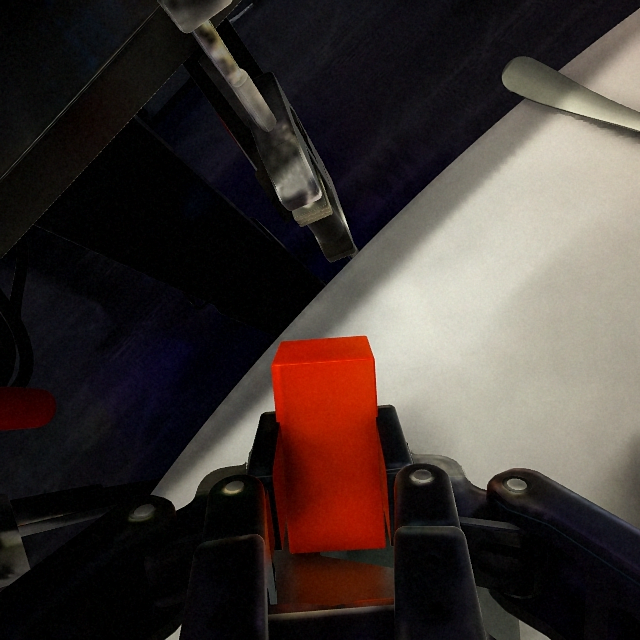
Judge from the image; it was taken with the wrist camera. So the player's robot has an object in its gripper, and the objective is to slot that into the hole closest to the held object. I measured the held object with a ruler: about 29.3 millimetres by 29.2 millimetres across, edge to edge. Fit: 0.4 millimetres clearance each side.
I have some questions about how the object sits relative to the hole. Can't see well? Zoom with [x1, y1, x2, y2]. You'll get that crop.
[140, 260, 520, 640]
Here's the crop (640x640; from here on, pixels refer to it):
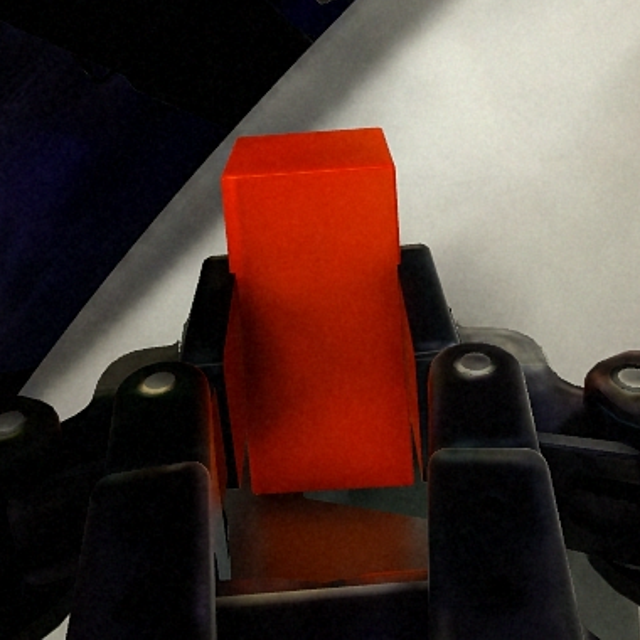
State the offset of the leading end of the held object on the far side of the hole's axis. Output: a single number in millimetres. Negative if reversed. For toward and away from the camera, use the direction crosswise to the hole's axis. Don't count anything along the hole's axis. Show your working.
Leading end at [331, 443], hole at [399, 455]
Gap along the axis ≈ 1.7 mm
Pushed straight in, it lands at [332, 451]
Its miss has a component of 6.9 px to the far side
Scale that way ≈ 3.42 px/mm
Offset = 6.9 / 3.42 = 2.0 mm
So: +2.0
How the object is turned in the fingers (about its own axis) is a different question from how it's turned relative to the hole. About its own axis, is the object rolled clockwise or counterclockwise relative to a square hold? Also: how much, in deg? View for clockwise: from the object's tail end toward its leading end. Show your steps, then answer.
Across its leading end, its midline runs from [257, 448] to [406, 439]
Square in the fingers, that would run from [257, 448] to [406, 438]
So it's rolled about 1° clockwise
So: 1° clockwise
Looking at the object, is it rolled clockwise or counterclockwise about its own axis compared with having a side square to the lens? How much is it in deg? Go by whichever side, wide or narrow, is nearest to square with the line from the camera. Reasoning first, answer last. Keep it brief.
Across its leading end, its midline runs from [257, 448] to [406, 439]
Square to the camera, that would run from [257, 449] to [406, 438]
So it's rolled about 2° clockwise
So: 2° clockwise
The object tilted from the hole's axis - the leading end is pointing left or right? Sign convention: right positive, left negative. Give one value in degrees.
+1
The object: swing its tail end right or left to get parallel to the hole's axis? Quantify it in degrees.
1° right
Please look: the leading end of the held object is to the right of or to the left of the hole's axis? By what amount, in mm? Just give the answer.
13.0 mm left
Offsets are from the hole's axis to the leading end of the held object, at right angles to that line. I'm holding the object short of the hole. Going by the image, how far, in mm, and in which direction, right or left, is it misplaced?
13.0 mm, left
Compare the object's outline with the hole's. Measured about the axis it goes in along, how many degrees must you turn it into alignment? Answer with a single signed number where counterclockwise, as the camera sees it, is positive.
-17 degrees
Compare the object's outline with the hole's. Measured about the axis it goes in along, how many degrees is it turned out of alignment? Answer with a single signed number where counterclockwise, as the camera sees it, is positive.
+17 degrees
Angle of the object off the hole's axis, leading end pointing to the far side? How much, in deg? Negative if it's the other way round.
-4
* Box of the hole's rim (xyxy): [301, 399, 486, 526]
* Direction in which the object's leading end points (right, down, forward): [0.08, 0.98, 0.19]
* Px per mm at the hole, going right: 5.2
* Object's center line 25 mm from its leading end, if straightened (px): [324, 329]
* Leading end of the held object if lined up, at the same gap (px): [399, 448]
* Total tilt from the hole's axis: 4°
